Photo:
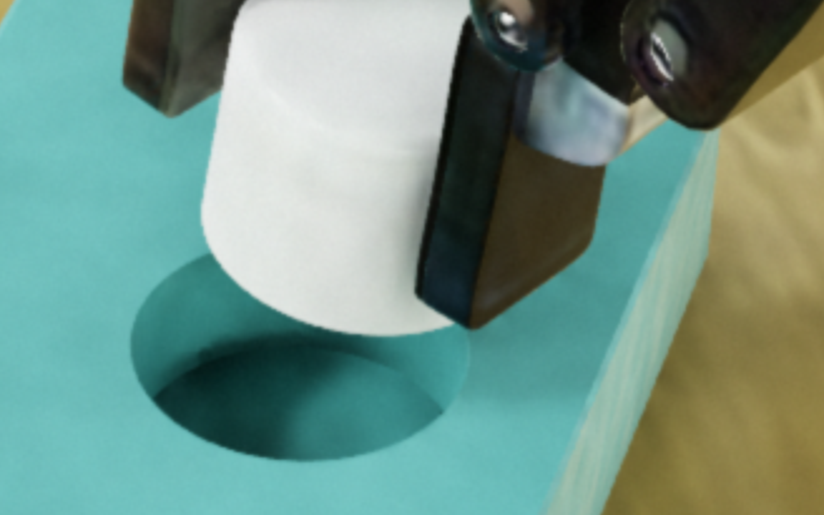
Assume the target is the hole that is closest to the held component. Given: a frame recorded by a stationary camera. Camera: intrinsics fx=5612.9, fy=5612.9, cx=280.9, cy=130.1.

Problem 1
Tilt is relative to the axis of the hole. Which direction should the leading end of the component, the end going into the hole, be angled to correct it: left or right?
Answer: right
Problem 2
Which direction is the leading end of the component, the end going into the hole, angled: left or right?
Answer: left
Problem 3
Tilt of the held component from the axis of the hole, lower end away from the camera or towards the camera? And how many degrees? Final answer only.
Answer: away, 1°
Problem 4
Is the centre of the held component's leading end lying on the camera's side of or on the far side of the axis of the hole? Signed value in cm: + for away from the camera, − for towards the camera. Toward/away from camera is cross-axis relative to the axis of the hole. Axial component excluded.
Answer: 0.75
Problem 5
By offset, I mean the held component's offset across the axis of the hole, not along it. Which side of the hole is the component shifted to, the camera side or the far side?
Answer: The far side, 7.5 mm.
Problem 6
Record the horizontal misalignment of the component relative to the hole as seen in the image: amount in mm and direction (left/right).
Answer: 5.9 mm right
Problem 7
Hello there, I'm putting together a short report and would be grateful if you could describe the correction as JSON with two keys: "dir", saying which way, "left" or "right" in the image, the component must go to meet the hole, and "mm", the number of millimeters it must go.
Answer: {"dir": "left", "mm": 5.9}
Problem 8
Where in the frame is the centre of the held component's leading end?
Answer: (359, 228)
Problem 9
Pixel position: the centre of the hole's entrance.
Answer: (300, 346)
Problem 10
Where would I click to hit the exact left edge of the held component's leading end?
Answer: (201, 209)
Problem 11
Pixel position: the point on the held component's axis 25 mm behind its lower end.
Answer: (392, 49)
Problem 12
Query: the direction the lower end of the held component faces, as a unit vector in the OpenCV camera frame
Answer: [-0.13, 0.76, 0.63]
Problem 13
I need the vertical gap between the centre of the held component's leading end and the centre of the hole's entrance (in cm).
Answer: 1.06 cm
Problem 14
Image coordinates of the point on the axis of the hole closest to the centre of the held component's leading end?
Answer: (302, 272)
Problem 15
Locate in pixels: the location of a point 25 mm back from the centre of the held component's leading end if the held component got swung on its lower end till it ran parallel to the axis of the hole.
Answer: (368, 45)
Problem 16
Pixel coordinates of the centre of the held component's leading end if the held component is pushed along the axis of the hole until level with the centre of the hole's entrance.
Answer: (356, 303)
